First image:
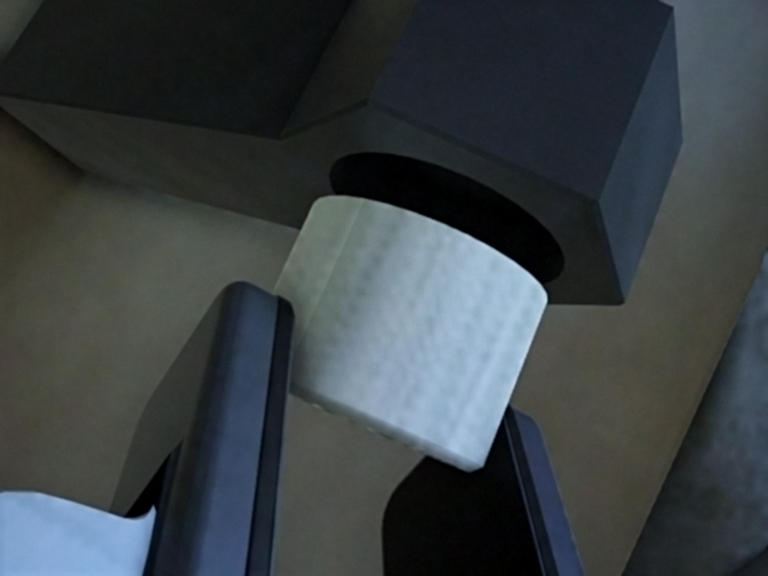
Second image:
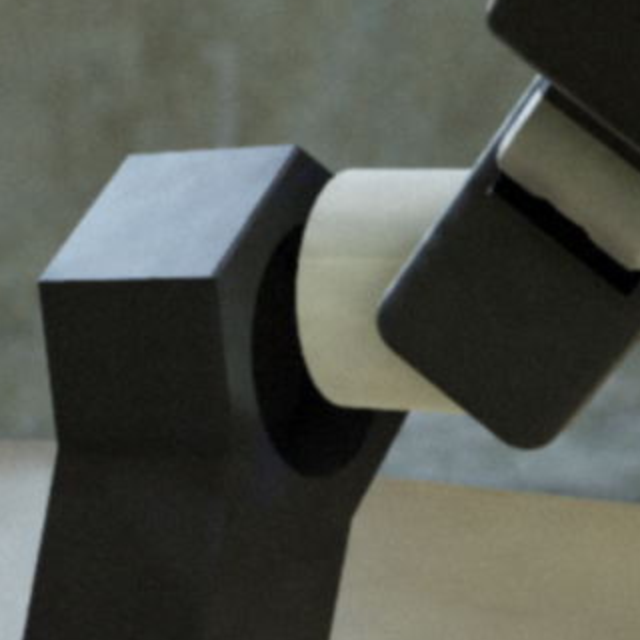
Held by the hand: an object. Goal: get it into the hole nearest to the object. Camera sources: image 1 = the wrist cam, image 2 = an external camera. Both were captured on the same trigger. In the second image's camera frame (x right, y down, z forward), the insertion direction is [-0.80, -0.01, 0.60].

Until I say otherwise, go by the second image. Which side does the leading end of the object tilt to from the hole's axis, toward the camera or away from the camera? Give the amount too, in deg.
Toward, 3.7 degrees
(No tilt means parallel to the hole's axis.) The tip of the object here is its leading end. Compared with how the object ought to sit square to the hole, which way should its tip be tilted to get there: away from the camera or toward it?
Away from the camera
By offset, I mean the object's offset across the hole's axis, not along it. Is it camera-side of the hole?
Yes.
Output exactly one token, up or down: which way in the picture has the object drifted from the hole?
up
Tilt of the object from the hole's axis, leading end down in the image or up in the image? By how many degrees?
Up, 2.7 degrees
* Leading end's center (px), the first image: (427, 257)
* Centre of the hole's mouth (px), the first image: (443, 225)
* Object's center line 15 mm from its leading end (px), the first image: (370, 390)
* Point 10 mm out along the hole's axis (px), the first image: (409, 300)
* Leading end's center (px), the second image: (350, 288)
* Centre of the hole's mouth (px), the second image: (320, 348)
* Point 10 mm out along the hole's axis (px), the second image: (398, 348)
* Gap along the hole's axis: 0.0075 m
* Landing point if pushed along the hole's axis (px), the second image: (292, 289)
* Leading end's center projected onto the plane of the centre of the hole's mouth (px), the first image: (454, 196)
